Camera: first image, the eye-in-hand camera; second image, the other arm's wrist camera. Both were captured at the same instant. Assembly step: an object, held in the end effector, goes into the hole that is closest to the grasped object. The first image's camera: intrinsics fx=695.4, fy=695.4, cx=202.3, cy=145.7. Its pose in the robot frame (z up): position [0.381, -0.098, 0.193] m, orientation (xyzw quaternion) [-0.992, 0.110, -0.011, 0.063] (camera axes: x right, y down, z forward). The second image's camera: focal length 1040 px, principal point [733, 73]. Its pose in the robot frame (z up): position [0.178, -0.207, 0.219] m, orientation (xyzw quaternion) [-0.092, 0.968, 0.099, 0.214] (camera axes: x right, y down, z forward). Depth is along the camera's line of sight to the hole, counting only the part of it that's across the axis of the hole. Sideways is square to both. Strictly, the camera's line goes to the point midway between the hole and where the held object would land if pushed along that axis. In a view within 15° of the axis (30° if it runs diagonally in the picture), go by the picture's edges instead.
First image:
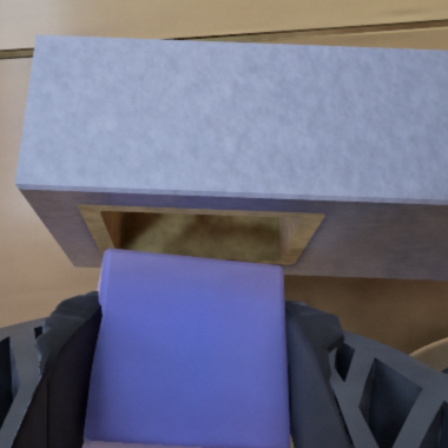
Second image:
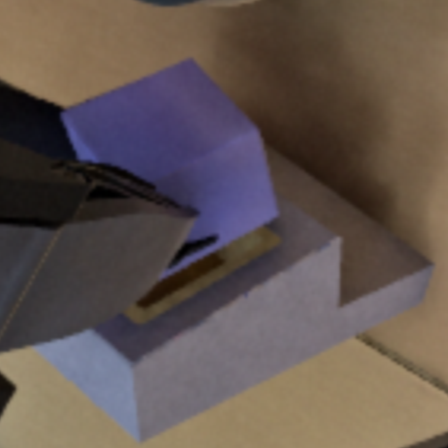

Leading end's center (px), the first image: [181, 285]
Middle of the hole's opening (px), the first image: [199, 238]
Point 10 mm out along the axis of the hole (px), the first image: [197, 296]
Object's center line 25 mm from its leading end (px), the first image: [175, 435]
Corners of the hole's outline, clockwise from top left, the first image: [99, 210], [303, 218], [279, 261], [117, 255]
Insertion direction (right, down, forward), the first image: [0.03, -0.93, 0.37]
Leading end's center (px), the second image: [189, 208]
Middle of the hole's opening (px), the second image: [160, 237]
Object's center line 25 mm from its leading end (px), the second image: [164, 132]
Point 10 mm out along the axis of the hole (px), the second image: [158, 205]
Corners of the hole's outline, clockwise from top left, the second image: [51, 234], [176, 174], [264, 240], [143, 310]
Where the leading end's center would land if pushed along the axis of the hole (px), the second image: [190, 232]
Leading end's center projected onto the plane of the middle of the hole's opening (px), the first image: [183, 245]
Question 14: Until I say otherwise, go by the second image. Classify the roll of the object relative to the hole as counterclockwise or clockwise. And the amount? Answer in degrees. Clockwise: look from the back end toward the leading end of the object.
Clockwise, 10°
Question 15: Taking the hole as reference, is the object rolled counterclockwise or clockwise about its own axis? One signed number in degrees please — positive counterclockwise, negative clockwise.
-10
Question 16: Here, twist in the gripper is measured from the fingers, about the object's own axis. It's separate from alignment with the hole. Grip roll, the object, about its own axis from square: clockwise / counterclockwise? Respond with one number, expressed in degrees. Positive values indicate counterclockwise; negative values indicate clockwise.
-10
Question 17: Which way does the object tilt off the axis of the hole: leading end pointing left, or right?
Right
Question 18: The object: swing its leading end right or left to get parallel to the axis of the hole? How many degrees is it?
Left, 9°
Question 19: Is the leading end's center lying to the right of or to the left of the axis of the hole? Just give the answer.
Right
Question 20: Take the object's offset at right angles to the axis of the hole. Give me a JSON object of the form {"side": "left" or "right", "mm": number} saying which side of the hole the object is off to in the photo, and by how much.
{"side": "right", "mm": 6}
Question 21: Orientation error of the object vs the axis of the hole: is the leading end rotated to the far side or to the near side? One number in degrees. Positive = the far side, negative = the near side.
5
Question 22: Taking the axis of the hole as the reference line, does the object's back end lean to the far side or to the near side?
Near side
